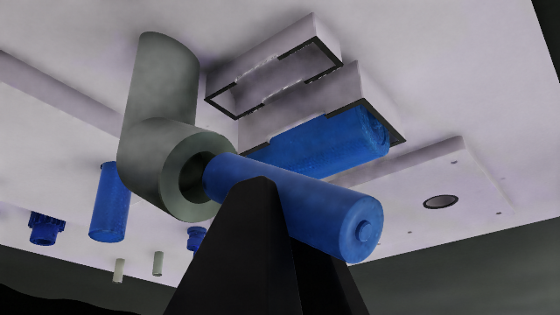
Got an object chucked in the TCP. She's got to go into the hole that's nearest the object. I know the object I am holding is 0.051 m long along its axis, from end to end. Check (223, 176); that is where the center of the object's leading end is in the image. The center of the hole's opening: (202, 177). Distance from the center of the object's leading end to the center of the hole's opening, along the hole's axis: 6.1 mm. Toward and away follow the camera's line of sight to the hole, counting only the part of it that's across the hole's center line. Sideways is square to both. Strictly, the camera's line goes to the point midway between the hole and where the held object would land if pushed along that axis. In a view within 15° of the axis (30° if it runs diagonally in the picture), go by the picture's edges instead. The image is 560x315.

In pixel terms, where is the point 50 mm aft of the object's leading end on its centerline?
(362, 229)
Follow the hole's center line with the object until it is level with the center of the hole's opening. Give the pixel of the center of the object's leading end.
(211, 172)
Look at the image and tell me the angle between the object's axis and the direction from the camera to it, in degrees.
37°
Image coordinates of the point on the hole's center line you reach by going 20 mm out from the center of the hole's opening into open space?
(244, 195)
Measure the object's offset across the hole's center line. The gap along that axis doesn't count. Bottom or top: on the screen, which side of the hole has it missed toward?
top
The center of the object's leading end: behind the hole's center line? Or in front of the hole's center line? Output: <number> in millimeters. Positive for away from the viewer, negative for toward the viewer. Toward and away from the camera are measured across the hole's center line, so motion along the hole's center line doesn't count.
+1.9
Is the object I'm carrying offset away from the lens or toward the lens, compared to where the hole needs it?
It's offset away from the lens.
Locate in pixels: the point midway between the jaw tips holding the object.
(284, 194)
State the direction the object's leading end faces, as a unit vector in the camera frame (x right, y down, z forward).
[-0.66, -0.18, 0.73]
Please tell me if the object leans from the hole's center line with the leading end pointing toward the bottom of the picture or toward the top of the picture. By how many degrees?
down, 1°
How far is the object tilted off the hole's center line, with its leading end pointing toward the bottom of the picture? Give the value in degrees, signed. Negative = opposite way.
+1
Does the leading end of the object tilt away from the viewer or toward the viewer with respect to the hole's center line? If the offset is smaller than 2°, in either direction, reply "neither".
neither
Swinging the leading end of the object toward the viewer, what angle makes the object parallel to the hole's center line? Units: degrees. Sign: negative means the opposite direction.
+1
